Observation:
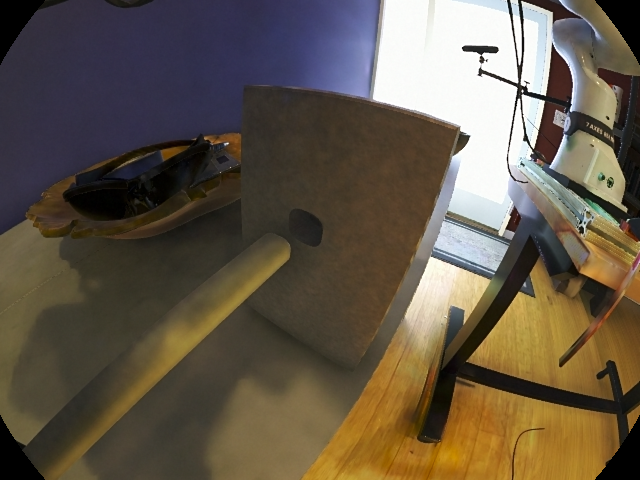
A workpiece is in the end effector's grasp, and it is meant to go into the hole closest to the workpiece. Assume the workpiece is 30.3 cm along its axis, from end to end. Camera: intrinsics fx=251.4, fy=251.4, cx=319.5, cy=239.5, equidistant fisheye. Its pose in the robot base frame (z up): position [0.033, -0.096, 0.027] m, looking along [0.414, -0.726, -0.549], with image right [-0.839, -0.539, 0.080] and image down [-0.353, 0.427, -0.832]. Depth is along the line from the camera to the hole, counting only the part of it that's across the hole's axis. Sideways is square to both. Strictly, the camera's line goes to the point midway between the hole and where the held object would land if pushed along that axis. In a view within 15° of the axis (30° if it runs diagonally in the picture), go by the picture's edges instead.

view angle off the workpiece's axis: 52.4°
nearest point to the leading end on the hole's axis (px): (293, 235)

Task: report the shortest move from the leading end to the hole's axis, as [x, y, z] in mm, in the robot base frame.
[-5.9, 0.0, 6.1]

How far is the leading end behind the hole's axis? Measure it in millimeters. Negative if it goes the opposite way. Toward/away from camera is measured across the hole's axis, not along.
8.5

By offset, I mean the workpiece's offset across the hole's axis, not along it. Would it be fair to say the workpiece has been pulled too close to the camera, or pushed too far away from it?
pushed

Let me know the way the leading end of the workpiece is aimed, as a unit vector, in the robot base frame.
[0.05, -1.00, 0.07]
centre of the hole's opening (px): (304, 227)
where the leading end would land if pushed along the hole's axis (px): (290, 237)
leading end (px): (279, 244)
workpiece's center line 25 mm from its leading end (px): (226, 290)
